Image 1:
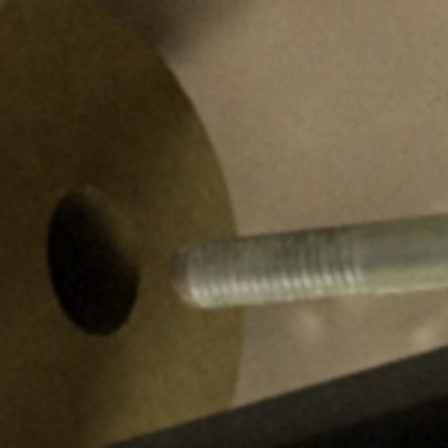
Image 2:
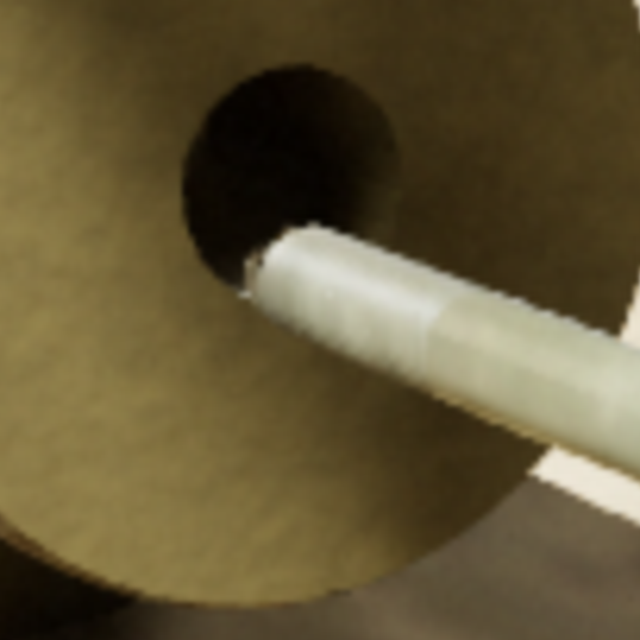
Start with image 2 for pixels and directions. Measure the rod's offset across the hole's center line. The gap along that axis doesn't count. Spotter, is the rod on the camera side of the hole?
Yes
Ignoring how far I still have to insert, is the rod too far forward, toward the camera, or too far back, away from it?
It's too far forward.
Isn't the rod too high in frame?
No
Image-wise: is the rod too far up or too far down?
Too far down
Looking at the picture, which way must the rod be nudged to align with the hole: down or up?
Up
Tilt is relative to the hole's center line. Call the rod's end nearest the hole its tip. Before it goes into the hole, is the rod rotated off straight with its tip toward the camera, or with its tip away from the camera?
It's rotated with its tip away from the camera.
